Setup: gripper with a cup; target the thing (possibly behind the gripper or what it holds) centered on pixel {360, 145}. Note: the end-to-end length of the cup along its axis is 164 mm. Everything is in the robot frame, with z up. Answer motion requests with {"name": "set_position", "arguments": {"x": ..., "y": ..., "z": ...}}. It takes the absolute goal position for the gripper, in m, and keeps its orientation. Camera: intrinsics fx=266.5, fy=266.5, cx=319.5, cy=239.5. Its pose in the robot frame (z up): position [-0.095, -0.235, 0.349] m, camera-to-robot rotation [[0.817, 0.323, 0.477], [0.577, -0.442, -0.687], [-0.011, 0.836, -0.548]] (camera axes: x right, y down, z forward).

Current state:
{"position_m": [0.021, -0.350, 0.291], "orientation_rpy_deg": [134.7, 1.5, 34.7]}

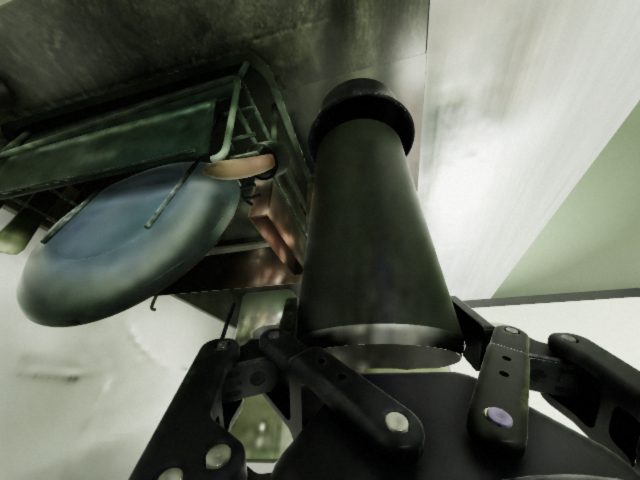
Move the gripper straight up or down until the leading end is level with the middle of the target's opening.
{"name": "set_position", "arguments": {"x": 0.021, "y": -0.350, "z": 0.287}}
